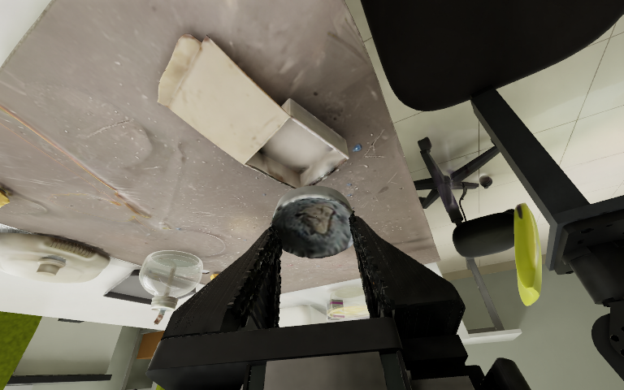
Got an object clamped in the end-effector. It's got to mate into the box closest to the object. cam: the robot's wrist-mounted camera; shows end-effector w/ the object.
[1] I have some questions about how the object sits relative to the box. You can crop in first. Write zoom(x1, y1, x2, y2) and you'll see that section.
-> zoom(200, 70, 410, 280)
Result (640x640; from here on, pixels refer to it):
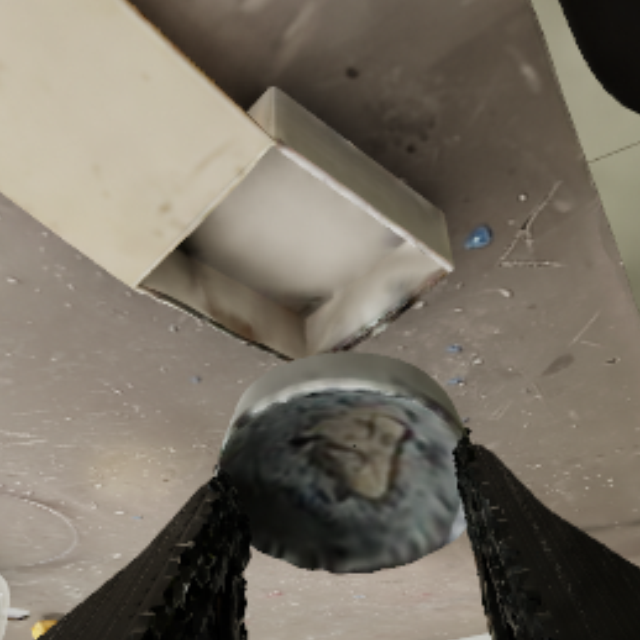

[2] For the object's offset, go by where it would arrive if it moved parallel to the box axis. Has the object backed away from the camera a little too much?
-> Yes

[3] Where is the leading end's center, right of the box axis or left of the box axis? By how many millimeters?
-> right, 10.7 mm

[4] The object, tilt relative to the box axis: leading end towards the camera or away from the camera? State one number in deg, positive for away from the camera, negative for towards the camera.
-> 19

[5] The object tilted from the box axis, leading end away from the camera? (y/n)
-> yes
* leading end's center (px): (349, 442)
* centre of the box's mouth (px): (292, 276)
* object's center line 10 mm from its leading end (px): (350, 475)
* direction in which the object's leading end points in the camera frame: [-0.02, -0.59, 0.81]
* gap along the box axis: 39.5 mm
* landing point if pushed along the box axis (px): (340, 298)
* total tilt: 19°
